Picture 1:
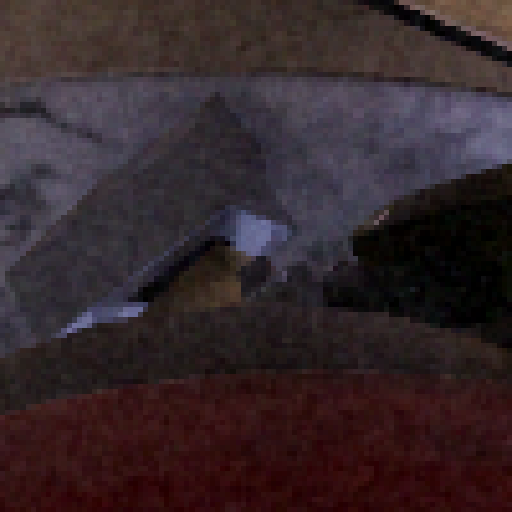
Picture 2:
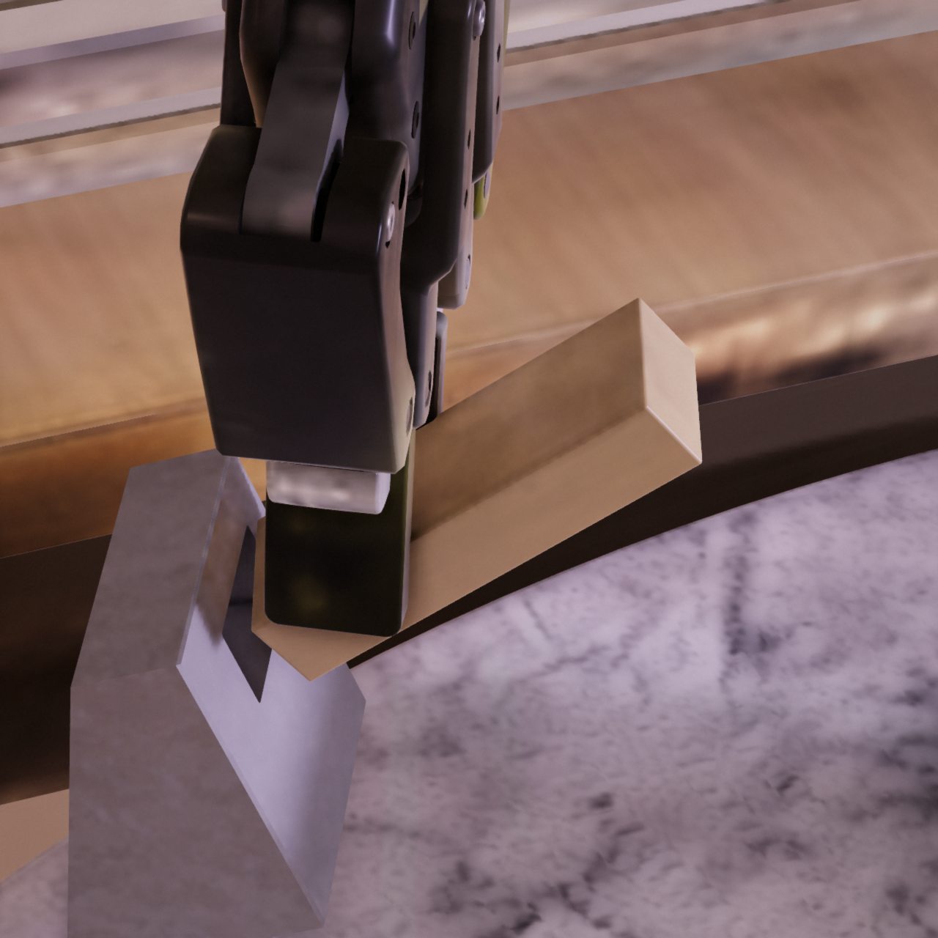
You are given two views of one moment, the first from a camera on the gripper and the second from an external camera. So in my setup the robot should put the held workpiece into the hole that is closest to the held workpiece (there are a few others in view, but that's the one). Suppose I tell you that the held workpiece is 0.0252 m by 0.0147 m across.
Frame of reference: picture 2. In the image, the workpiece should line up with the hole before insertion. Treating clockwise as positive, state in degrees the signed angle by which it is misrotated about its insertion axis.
-5°
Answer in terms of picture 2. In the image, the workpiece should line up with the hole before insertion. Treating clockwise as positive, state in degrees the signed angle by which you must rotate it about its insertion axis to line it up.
+5°
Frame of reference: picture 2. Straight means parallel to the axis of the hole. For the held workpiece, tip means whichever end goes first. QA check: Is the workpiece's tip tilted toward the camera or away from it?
The tip is tilted 8° away from the camera.
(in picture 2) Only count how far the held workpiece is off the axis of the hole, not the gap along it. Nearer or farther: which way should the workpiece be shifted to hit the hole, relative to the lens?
Nearer
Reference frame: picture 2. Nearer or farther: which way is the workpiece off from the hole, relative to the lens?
Farther
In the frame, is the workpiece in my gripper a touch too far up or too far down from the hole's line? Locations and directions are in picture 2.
up
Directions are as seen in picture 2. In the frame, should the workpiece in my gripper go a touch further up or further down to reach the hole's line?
down
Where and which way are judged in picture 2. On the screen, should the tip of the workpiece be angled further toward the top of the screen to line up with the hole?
Yes
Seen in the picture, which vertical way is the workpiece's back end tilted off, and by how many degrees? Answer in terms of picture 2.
Up, 16°
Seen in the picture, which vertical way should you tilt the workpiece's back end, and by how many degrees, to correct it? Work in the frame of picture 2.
Down, 16°
